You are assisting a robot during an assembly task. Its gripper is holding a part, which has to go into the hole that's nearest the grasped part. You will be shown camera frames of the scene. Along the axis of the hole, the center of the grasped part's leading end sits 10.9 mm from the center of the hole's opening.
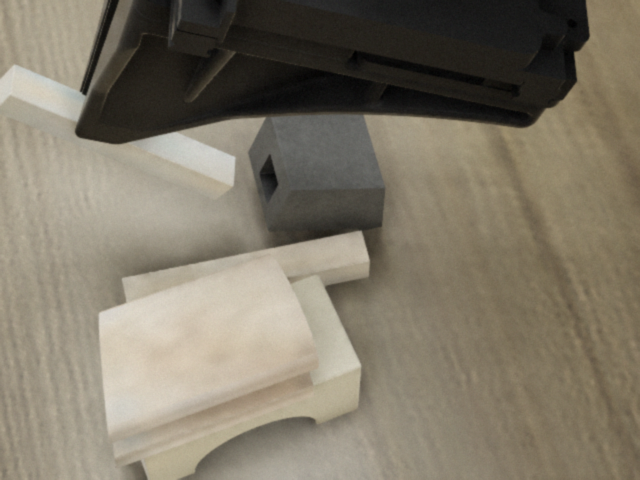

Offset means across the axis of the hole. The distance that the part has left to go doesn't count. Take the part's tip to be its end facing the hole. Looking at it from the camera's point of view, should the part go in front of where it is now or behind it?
front

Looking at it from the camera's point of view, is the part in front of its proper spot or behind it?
behind

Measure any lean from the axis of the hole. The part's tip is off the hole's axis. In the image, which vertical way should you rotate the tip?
Up

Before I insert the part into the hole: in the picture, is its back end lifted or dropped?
Lifted

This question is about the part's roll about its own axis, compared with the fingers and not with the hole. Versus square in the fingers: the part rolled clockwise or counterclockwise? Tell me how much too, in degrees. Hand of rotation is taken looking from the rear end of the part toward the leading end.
Clockwise, 1.4 degrees

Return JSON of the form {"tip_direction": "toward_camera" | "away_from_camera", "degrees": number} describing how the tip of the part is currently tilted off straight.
{"tip_direction": "away_from_camera", "degrees": 8.3}
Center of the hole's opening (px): (268, 178)
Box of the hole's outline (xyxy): [259, 152, 278, 204]
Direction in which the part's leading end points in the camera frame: [0.80, 0.32, 0.50]
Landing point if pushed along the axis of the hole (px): (261, 178)
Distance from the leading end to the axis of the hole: 5.5 mm
